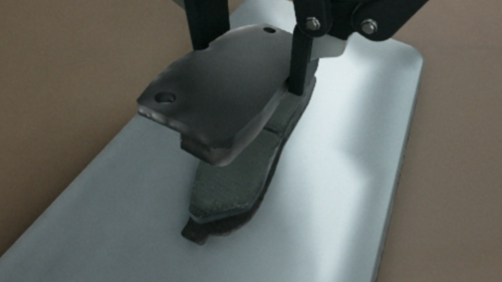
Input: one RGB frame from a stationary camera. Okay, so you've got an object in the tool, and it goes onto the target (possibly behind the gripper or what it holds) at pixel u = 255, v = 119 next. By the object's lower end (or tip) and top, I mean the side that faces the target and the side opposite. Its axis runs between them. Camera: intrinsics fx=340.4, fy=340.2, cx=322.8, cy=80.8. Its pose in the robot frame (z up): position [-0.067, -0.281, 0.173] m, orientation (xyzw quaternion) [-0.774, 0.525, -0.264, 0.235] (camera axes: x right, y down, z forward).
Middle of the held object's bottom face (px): (257, 95)
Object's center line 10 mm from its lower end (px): (261, 76)
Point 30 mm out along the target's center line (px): (256, 80)
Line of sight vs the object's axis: 54 degrees
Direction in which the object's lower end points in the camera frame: [-0.25, 0.82, 0.51]
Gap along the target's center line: 26 mm
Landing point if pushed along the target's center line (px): (256, 127)

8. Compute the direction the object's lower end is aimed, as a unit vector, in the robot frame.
[-0.31, 0.00, -0.95]

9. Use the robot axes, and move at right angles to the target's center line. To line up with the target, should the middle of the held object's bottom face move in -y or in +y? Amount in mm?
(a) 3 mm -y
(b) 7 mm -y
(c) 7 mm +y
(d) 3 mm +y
d

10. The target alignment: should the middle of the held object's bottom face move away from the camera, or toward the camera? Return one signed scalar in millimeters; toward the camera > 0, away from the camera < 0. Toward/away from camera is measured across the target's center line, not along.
-5

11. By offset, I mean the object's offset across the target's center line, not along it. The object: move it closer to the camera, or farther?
Farther

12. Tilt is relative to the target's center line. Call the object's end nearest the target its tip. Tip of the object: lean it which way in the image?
Right

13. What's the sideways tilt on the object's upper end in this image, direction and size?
Right, 7°

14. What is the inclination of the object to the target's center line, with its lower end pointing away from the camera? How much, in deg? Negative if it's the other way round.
-16

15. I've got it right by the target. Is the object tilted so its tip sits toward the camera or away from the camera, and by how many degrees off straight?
Tip toward the camera, 16°
